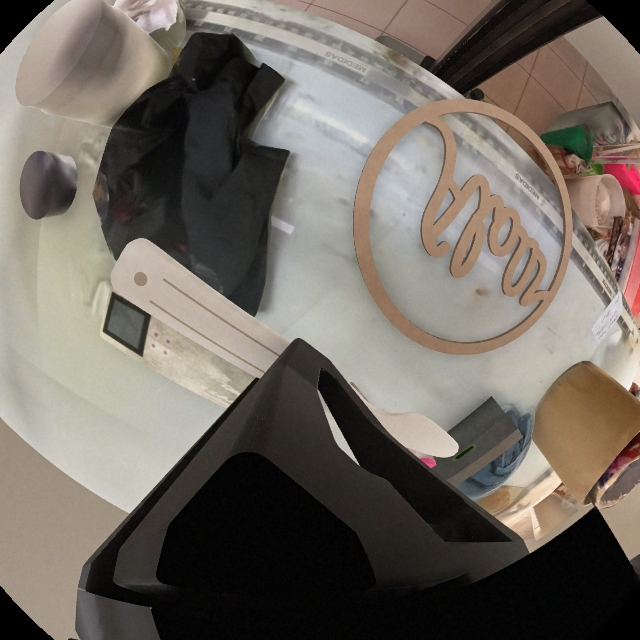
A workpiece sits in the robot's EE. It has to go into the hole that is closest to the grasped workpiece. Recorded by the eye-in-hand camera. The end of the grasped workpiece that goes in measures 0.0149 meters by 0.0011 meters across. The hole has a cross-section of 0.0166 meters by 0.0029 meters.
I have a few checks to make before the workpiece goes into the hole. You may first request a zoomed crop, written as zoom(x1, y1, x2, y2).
zoom(410, 400, 510, 500)
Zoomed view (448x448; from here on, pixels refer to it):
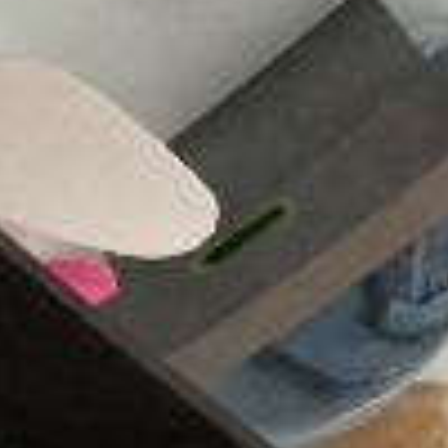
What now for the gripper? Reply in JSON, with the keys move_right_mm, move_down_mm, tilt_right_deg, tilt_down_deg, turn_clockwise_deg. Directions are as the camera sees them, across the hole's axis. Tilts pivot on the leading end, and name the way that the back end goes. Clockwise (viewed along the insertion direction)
{"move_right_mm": -2.8, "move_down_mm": -9.2, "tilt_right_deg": 1, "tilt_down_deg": -1, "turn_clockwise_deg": 6}
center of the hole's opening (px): [243, 236]
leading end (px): [201, 238]
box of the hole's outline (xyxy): [201, 204, 285, 268]
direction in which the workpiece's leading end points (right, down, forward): [0.70, 0.53, 0.49]
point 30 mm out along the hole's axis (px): [180, 196]
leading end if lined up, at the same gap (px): [169, 190]
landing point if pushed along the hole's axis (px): [271, 279]
